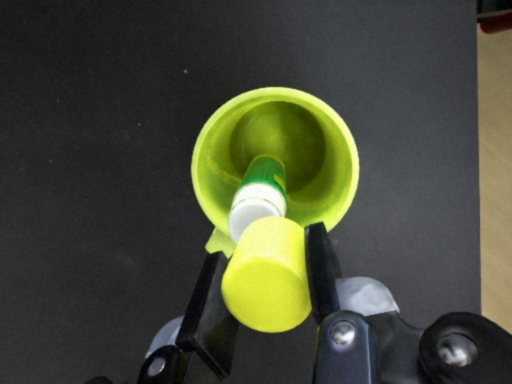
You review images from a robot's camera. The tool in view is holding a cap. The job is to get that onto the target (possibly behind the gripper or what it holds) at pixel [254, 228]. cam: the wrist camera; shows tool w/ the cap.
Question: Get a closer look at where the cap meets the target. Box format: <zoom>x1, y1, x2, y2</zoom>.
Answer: <zoom>190, 170, 370, 350</zoom>
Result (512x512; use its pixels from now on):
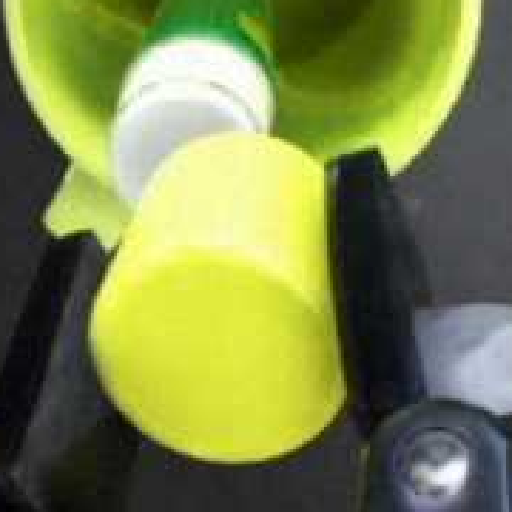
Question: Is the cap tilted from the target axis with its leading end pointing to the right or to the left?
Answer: right
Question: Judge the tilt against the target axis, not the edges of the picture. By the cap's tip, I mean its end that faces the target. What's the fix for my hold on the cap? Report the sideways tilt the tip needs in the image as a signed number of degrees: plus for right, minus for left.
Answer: -5°
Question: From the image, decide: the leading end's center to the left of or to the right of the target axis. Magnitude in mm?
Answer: 10.4 mm right
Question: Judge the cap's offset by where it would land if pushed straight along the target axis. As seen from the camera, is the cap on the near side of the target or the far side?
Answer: far
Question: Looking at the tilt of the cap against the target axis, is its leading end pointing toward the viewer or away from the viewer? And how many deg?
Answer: 1° toward
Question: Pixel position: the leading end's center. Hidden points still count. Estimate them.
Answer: [243, 228]
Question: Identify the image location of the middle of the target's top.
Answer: [182, 166]
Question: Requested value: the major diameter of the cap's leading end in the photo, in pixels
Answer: 211
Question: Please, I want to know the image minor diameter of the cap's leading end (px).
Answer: 183
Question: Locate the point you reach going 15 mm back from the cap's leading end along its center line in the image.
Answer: [231, 287]
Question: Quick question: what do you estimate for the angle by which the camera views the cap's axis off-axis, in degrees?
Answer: 30
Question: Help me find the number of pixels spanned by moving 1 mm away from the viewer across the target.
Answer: 5.6
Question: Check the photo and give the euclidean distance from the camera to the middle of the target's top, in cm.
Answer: 13.1 cm
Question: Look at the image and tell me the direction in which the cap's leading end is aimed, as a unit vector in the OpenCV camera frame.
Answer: [0.17, -0.31, 0.93]
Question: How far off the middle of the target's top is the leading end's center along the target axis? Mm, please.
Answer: 13.0 mm
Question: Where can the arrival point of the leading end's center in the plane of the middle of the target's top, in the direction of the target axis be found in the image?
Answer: [245, 187]
